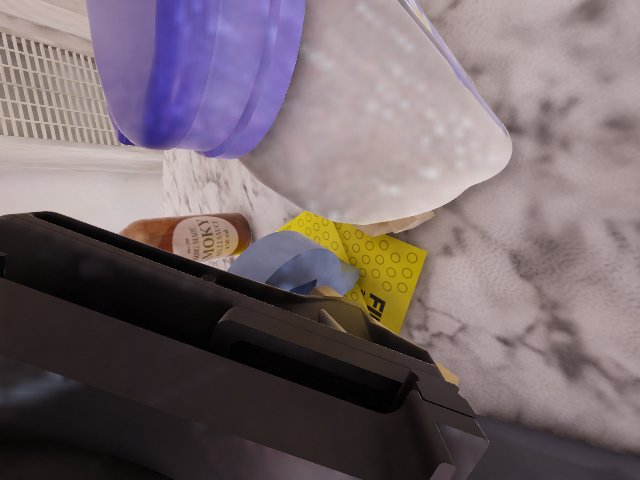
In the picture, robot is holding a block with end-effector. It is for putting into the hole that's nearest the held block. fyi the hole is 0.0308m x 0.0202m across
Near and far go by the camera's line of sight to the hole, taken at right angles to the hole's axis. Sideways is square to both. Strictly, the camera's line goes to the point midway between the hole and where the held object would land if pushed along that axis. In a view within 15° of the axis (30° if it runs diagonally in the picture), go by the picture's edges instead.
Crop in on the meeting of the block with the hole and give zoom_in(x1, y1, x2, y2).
zoom_in(240, 250, 350, 360)
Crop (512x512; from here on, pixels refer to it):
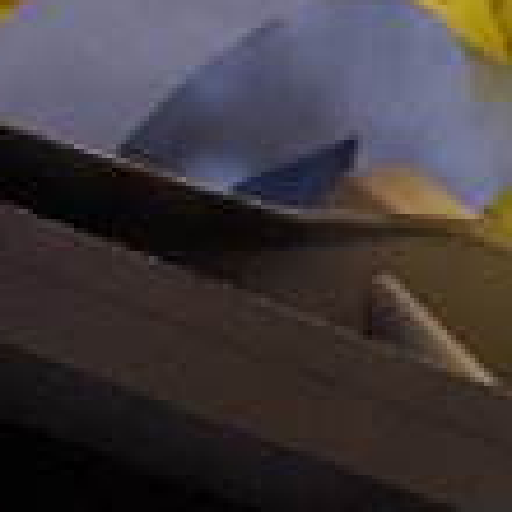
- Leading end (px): (332, 256)
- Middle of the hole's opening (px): (277, 266)
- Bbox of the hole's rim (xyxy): [192, 134, 360, 400]
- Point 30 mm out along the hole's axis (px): (467, 429)
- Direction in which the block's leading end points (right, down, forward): [-0.73, -0.43, 0.53]
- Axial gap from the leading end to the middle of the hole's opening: 2.0 mm
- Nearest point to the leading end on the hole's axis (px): (288, 276)
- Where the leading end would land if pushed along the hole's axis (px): (320, 247)

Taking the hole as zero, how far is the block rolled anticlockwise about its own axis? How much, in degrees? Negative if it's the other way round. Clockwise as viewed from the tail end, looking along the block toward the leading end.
-19

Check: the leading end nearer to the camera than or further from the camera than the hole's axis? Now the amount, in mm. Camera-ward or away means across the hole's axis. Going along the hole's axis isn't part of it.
Further, 5.5 mm

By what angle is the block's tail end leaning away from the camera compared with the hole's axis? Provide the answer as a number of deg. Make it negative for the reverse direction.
+4

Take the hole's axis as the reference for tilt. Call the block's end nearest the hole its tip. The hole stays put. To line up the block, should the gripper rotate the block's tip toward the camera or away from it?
Rotate the tip 4° away from the camera.
